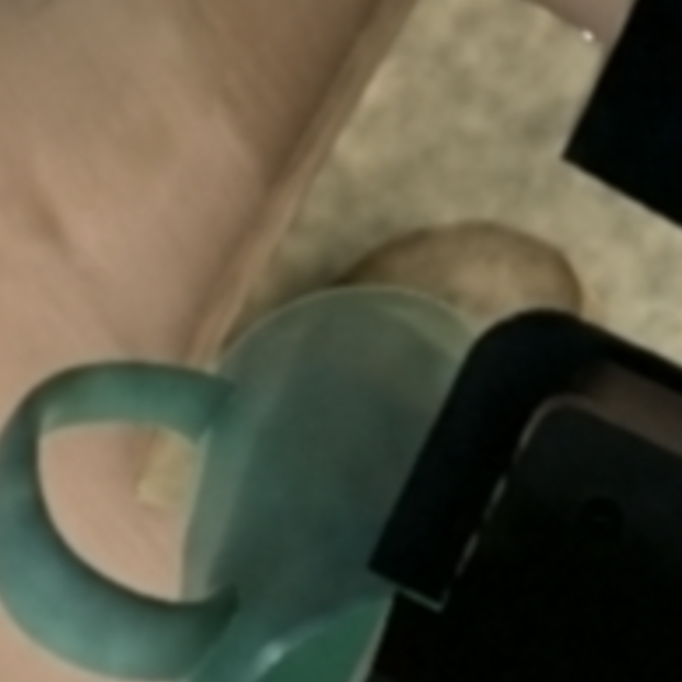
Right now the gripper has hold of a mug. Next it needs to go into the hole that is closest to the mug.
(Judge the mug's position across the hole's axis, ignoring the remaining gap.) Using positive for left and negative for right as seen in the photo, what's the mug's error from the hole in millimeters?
+24.6 mm
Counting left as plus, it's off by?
24.6 mm
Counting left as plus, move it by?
-24.6 mm
